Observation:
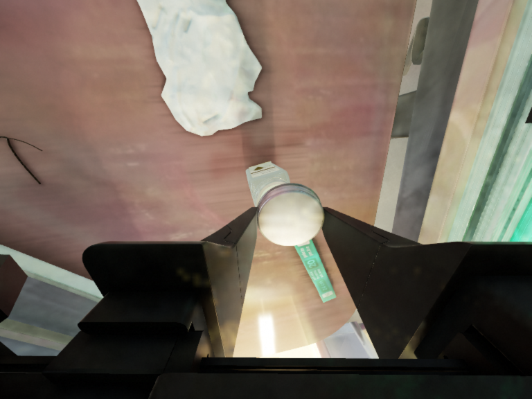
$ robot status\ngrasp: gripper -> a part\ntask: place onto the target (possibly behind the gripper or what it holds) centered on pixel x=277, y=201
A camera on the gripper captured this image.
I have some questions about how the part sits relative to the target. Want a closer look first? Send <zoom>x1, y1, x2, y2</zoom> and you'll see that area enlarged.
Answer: <zoom>230, 130, 350, 250</zoom>
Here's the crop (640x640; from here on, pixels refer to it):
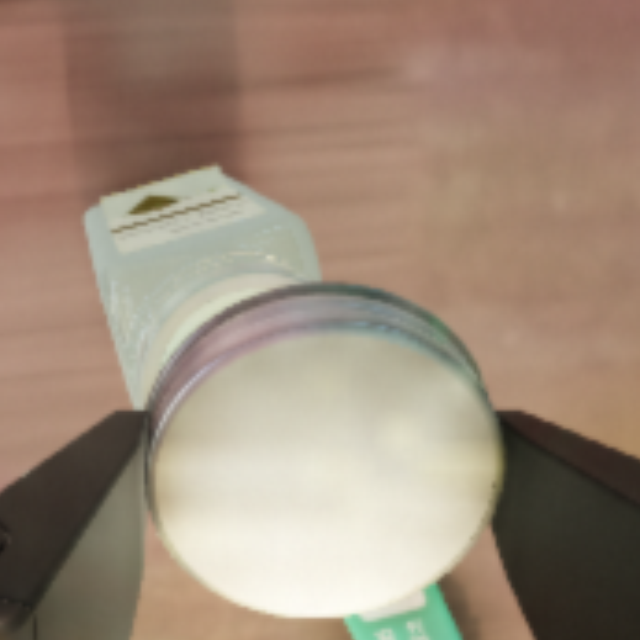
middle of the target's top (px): (253, 382)
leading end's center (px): (313, 440)
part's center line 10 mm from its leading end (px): (322, 485)
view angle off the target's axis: 25°
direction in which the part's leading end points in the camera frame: [0.02, -0.46, 0.89]
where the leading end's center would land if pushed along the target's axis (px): (253, 355)
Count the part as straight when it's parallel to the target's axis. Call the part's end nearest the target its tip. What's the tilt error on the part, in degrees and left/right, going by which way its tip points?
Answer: 10° right
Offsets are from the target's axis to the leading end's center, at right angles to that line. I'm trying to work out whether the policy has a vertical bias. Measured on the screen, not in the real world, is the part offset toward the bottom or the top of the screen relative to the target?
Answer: Top
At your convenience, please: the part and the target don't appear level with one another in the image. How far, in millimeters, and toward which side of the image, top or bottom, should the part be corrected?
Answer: Toward the bottom, 5.0 mm
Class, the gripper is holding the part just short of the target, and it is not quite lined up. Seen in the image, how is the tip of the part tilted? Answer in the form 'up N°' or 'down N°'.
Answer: up 8°
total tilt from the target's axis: 13°
